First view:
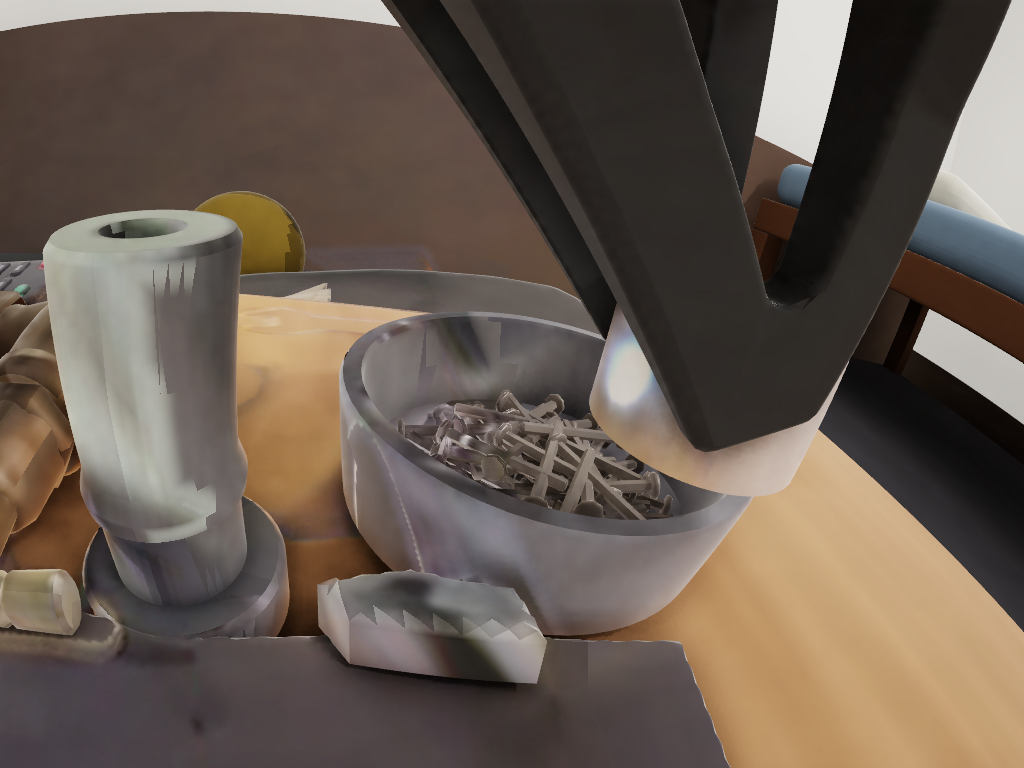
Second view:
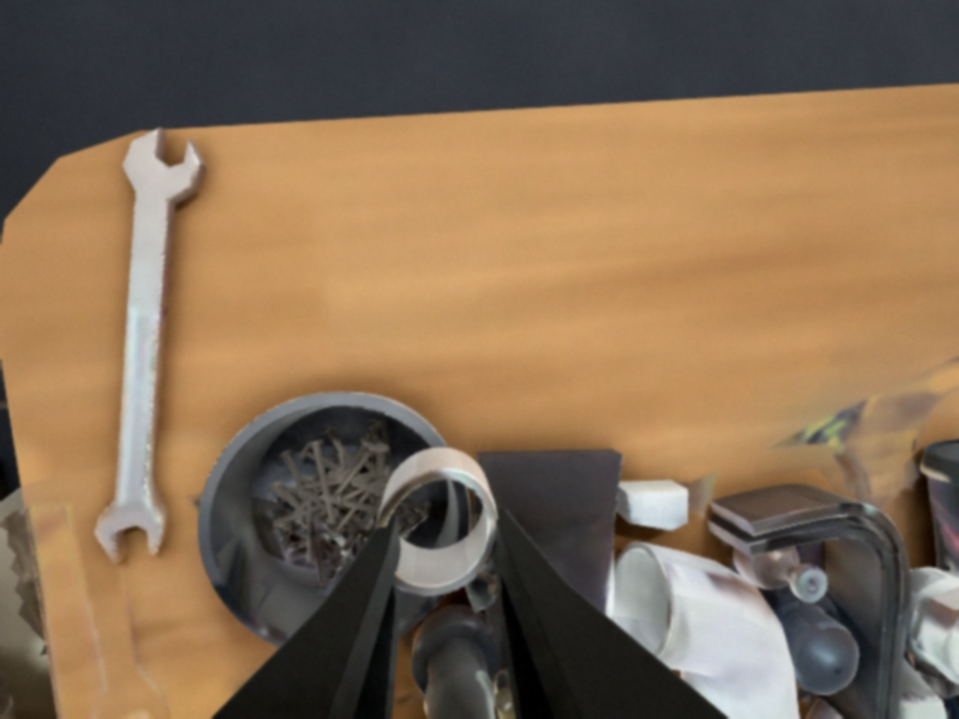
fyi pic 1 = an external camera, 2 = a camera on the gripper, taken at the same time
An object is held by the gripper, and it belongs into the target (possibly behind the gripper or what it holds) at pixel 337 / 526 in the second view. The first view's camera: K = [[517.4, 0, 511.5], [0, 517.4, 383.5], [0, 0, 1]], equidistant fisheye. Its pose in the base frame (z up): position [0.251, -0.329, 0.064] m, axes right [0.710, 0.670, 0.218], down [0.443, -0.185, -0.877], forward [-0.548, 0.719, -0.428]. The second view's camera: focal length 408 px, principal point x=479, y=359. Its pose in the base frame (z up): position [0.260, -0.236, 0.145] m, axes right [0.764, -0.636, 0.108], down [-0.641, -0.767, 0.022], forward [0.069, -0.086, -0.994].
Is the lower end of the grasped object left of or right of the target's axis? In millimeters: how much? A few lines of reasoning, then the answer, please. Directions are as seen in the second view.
Leading end at x=436, y=500, target at x=337, y=526
Gap along the axis ≈ 10.5 mm
Pushed straight in, it lands at x=436, y=487
Its miss has a component of 83.5 px right
Scale that way ≈ 3.46 px/mm
Offset = 83.5 / 3.46 = 24.1 mm
Final answer: right, 24.1 mm
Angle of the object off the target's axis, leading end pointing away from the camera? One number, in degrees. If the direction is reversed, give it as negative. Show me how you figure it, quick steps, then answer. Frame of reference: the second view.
If it were straight, the object would be seen about 20° from end-on
It's seen about 21° from end-on
Its rear end leans 21 - 20 = 1° away from the camera, so its leading end points toward the camera
Final answer: -1
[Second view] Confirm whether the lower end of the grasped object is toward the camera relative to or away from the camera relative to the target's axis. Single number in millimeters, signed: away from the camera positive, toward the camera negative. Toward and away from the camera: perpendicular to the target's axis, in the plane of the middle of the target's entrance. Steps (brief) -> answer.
The second view: leading end at x=436, y=500, target at x=337, y=526
The first view: leading end at x=694, y=430, target at x=559, y=389
Let g be the gap along the axis, d the offset away from the second view's camera, and s the offset to the right in the second view
s ≈ 24.1 mm
In the second view it looks -15.8 mm out along the axis: 0.43 g + 0.88 d - 0.19 s = -15.8
In the first view it looks -0.2 mm out along the axis: 0.91 g - 0.01 d - 0.41 s = -0.2
Solving: g = 10.4 mm, d = -17.9 mm
Final answer: -17.9
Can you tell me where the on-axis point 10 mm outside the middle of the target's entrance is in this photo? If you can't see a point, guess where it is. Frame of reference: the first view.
x=574, y=338
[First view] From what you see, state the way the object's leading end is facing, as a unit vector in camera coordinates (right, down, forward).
[-0.20, 0.88, 0.43]
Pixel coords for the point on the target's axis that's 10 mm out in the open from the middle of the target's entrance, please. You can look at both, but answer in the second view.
x=328, y=542
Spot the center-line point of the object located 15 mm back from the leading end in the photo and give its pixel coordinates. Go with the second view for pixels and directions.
x=436, y=525
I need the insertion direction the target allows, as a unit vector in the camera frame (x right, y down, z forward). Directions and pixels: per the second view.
[-0.11, -0.02, 0.99]
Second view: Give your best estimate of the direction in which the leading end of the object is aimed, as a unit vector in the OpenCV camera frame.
[-0.10, -0.04, 0.99]
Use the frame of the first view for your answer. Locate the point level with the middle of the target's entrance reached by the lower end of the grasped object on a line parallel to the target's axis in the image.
x=665, y=492
